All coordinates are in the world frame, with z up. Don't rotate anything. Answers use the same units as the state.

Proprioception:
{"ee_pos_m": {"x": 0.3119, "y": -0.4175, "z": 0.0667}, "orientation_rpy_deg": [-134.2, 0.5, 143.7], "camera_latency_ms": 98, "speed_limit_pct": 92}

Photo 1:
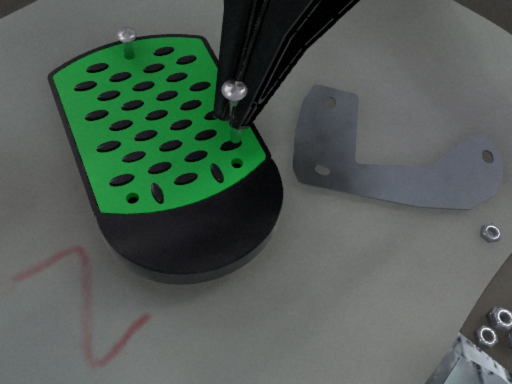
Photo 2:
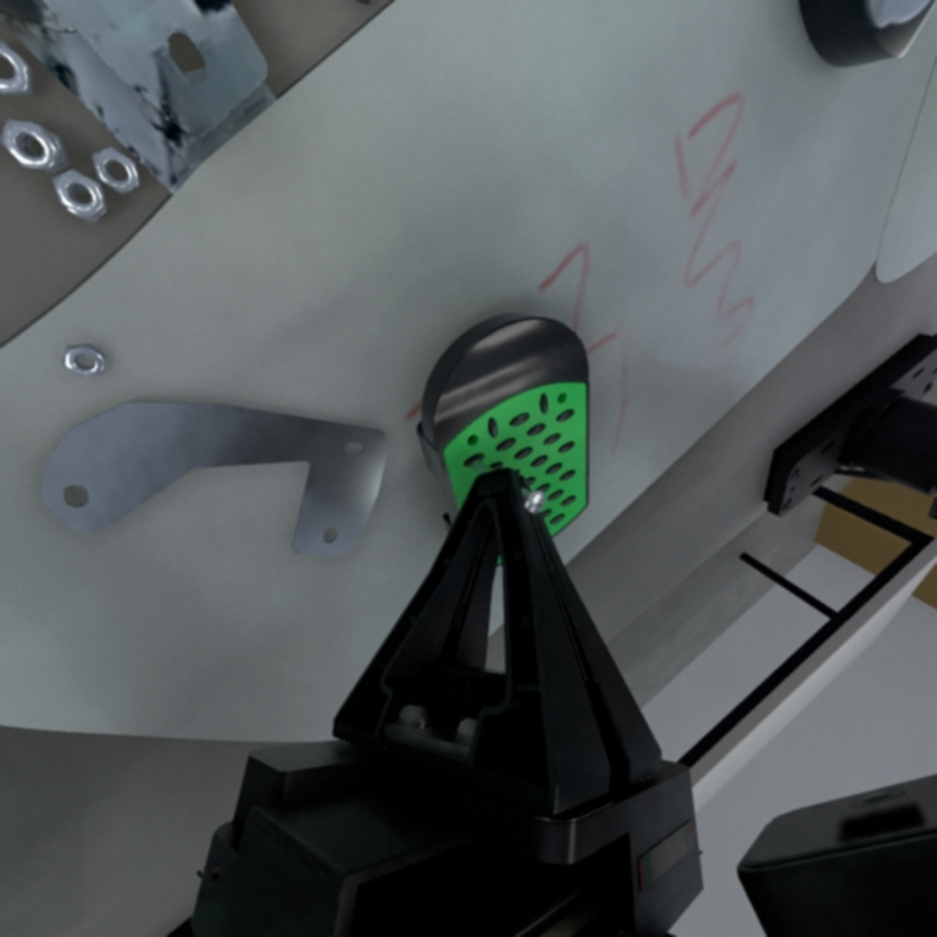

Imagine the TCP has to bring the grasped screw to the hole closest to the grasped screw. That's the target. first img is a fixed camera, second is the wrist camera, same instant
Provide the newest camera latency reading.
98 ms
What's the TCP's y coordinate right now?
-0.4175
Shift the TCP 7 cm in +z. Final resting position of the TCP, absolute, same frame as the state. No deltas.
{"x": 0.3119, "y": -0.4175, "z": 0.1367}
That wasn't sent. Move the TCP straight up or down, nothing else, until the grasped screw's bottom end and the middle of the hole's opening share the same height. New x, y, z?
{"x": 0.3119, "y": -0.4175, "z": 0.0622}
